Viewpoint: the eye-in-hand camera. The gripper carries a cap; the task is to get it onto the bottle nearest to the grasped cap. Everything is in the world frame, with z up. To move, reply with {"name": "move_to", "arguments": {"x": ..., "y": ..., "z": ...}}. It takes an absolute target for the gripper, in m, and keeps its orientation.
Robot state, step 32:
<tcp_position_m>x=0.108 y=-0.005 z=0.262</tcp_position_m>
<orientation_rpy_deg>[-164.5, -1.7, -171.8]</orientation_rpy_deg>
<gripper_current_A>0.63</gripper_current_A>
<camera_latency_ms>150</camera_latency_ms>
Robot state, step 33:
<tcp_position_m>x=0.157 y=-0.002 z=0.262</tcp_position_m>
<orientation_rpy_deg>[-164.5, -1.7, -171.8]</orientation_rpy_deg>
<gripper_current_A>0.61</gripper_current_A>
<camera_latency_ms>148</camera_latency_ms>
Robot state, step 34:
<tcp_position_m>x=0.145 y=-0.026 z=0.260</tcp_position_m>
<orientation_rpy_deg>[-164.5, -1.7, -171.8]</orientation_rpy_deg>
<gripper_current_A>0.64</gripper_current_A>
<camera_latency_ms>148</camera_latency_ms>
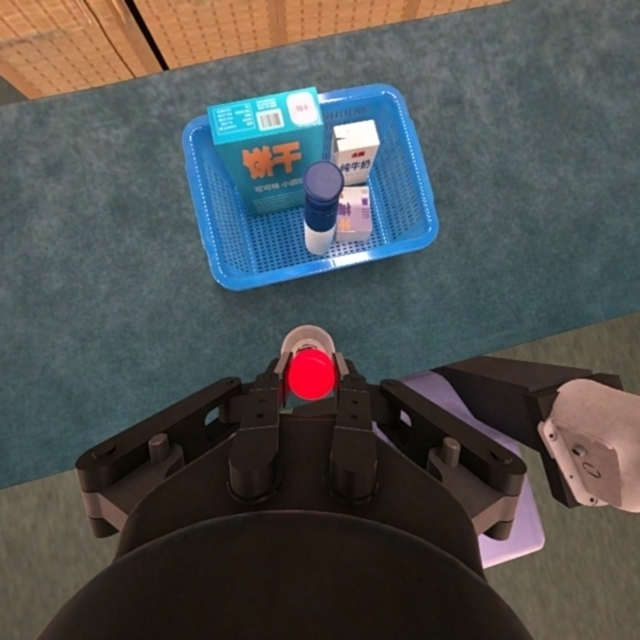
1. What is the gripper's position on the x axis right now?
0.145 m
